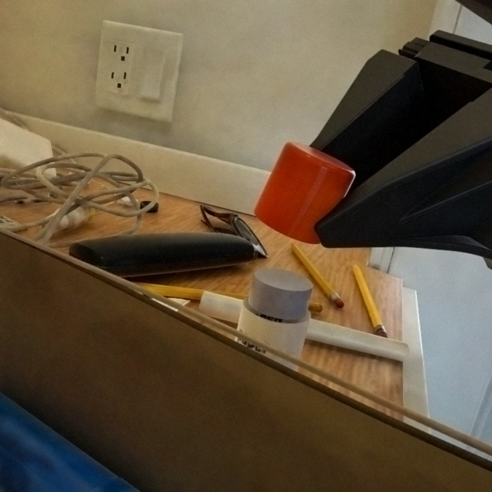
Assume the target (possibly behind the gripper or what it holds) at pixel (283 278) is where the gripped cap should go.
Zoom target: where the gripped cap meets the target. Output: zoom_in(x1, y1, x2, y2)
zoom_in(200, 130, 400, 330)
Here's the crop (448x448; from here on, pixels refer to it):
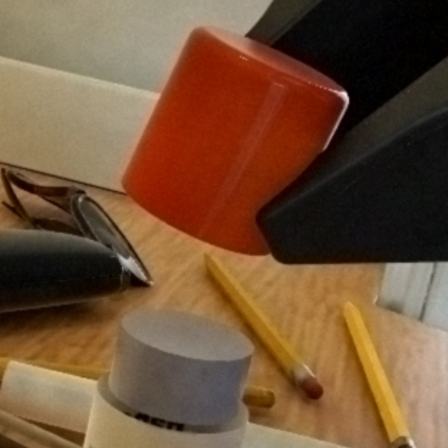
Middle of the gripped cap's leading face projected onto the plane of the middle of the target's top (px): x=173, y=323
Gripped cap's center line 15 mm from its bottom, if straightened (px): x=216, y=123
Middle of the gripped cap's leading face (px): x=196, y=214

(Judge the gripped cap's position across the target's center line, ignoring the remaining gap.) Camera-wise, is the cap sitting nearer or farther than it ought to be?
farther

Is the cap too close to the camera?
No.
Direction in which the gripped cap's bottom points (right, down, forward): [-0.39, 0.86, 0.31]

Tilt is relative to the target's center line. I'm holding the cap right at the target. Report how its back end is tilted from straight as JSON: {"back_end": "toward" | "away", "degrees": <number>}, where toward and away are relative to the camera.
{"back_end": "toward", "degrees": 2}

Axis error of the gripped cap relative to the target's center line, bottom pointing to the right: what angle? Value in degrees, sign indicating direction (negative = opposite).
-13

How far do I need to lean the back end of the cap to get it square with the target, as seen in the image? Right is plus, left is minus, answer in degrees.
-13°
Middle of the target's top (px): x=187, y=333
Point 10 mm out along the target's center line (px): x=200, y=275
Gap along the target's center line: 18.7 mm
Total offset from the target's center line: 4.4 mm
